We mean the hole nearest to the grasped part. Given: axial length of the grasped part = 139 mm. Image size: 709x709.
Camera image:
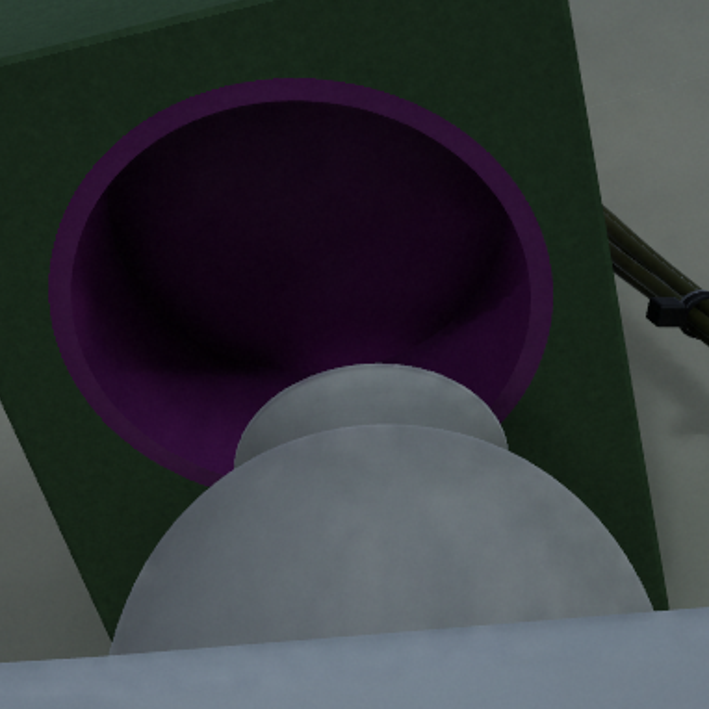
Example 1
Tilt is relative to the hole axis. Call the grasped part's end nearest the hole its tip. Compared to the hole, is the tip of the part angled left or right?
Left.
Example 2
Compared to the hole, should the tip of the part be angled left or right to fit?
Right.
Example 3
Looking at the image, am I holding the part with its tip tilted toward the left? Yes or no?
Yes
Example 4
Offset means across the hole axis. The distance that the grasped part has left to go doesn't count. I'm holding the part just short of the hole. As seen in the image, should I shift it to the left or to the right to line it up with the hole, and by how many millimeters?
To the left, 12.5 mm
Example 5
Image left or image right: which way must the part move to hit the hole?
Image left
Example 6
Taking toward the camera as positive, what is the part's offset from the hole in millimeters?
-21.3 mm
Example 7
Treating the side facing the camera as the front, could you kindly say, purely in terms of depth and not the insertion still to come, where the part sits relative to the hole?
Behind it
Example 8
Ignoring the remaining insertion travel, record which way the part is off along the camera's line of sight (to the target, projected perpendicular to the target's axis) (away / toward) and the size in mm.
Away, 21.3 mm
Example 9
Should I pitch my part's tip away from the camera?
Yes.
